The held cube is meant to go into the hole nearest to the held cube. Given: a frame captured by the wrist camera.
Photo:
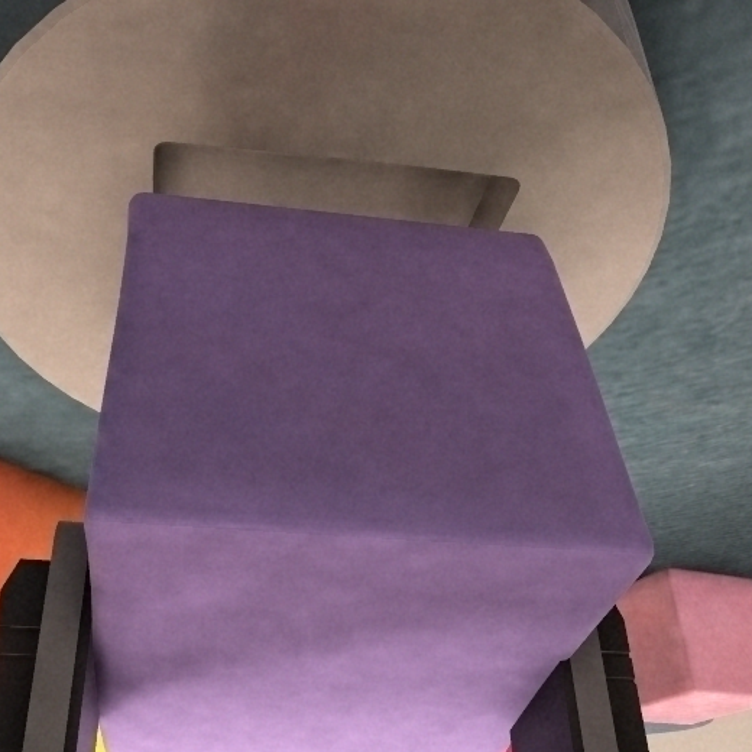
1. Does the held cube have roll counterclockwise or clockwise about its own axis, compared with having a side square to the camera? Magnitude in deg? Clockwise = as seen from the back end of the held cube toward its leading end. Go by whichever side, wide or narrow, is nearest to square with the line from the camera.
clockwise, 11°
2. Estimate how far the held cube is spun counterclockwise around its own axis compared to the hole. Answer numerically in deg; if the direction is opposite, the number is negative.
+1
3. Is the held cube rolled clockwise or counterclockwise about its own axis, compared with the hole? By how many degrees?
counterclockwise, 1°
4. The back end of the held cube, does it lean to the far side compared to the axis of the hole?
no
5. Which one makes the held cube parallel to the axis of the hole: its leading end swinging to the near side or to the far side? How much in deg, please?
near side, 14°
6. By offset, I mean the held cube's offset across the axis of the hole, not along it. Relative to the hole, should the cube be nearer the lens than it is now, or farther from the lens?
Farther
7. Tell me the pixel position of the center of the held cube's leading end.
(314,371)
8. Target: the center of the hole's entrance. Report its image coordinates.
(312,289)
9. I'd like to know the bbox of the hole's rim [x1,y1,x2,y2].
[150, 137, 525, 388]
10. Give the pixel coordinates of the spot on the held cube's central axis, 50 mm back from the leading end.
(326,575)
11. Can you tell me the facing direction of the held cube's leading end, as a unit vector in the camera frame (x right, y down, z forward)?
[-0.03, -0.80, 0.60]
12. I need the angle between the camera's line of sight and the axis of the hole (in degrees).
50°
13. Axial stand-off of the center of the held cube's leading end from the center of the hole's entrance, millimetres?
31.8 mm
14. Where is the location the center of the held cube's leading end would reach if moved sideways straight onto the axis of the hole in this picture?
(319,407)
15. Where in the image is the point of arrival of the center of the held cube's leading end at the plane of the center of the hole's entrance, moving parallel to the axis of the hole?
(307,247)
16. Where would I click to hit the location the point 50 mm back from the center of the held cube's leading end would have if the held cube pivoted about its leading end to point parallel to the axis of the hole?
(328,609)
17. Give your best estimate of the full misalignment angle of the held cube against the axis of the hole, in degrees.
14°
